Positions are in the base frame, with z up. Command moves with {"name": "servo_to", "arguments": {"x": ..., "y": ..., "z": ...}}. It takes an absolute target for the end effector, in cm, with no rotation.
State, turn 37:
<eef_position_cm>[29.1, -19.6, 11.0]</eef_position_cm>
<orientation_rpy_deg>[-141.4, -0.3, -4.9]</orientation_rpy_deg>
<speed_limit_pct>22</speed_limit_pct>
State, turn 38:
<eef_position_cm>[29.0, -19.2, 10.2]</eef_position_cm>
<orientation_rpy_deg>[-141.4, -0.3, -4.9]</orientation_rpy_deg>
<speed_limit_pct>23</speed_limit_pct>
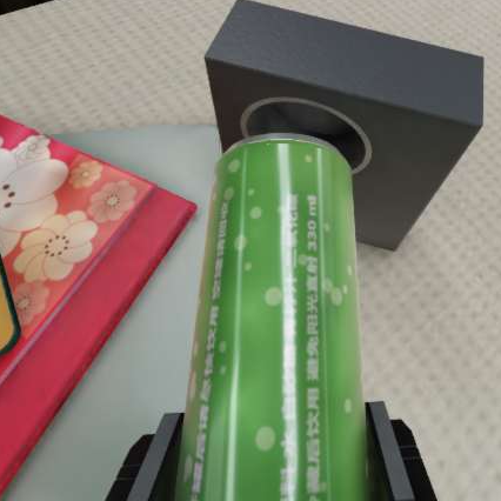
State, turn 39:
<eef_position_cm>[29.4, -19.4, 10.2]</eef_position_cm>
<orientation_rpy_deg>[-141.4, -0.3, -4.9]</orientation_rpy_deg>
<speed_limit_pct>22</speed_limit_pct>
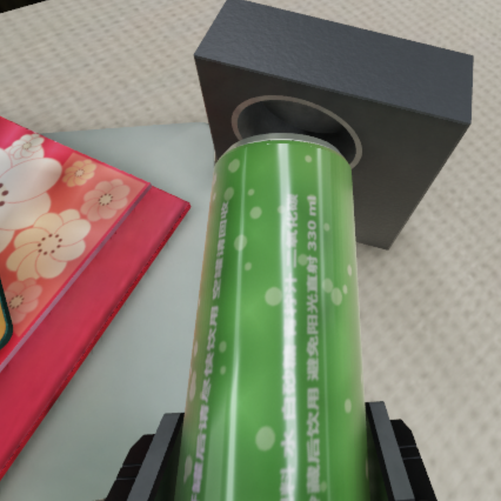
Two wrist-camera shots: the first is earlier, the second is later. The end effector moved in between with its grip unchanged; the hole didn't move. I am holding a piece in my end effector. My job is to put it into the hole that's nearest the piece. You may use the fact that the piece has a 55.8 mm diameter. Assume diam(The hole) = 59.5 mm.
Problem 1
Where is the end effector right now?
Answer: [29.4, -19.4, 10.2]
